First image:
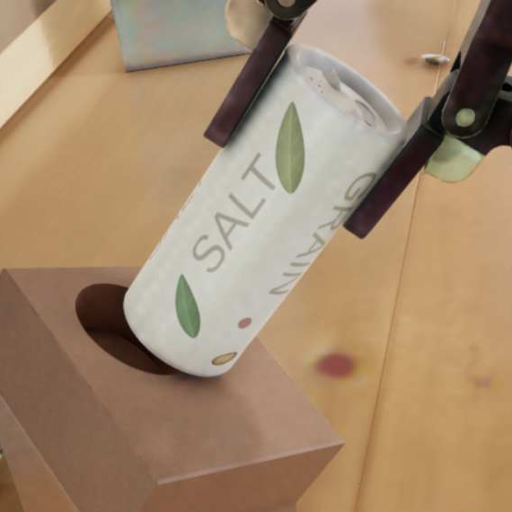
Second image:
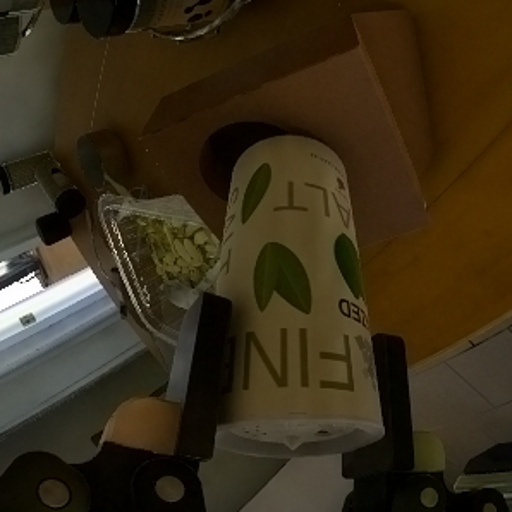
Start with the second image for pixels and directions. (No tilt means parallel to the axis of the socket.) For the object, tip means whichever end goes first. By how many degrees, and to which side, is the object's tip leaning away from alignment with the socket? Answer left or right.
3 degrees, left
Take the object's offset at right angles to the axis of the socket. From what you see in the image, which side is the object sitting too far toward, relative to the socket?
The right
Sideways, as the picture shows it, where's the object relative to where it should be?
Too far right
